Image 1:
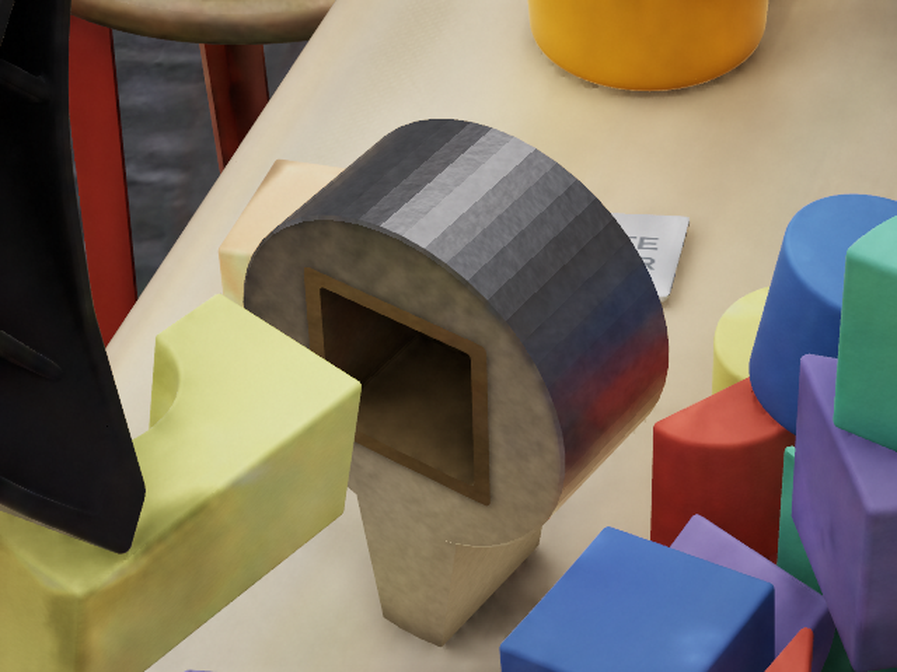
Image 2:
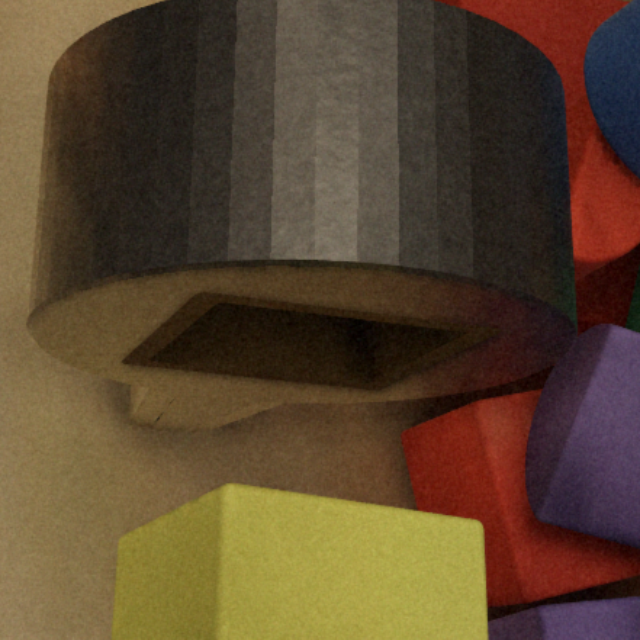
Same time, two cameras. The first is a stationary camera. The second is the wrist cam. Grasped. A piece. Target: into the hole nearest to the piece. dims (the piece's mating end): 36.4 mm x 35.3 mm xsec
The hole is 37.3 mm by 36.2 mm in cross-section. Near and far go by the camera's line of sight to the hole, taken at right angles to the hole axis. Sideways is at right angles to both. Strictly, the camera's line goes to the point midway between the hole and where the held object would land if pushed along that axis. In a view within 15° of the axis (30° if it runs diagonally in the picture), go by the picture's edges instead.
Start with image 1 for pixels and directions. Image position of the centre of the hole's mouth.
[397, 387]
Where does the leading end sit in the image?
[283, 402]
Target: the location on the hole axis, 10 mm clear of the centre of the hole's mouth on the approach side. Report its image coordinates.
[367, 415]
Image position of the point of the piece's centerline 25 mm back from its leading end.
[196, 466]
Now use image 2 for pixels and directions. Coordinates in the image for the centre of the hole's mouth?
[300, 347]
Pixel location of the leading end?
[294, 526]
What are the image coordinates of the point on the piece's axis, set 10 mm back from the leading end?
[293, 604]
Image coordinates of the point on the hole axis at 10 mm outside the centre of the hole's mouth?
[299, 413]
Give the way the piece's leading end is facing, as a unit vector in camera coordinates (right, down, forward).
[0.02, -0.90, 0.43]
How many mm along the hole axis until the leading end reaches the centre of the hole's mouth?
28.1 mm
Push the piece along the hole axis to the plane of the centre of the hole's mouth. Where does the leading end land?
[298, 319]
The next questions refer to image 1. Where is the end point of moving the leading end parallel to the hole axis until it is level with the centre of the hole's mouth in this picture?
[370, 323]
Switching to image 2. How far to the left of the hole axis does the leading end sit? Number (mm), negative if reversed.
0.4
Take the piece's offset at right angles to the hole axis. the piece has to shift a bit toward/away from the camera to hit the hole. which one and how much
away, 15.5 mm
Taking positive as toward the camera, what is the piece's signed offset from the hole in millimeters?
+15.5 mm
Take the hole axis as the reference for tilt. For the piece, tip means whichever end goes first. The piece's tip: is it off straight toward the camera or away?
Away, by 6°.
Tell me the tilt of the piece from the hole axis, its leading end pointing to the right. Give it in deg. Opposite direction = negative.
0
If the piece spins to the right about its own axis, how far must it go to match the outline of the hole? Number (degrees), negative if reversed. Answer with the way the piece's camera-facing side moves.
-7
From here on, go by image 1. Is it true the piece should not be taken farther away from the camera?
No
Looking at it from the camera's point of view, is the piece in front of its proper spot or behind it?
front
